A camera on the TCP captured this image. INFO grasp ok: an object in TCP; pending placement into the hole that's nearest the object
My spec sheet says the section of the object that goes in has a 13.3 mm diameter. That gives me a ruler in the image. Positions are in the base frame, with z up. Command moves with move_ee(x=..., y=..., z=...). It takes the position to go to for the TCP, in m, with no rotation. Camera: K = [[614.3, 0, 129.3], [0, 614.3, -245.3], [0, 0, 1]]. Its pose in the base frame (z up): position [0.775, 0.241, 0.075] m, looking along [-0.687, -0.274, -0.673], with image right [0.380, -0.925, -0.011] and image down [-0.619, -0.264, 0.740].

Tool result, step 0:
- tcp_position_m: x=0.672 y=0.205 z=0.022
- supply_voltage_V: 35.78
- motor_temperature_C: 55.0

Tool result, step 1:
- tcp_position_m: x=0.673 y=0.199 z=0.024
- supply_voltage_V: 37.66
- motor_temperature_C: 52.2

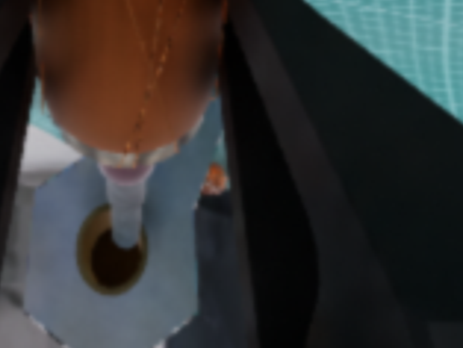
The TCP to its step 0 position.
move_ee(x=0.672, y=0.205, z=0.022)
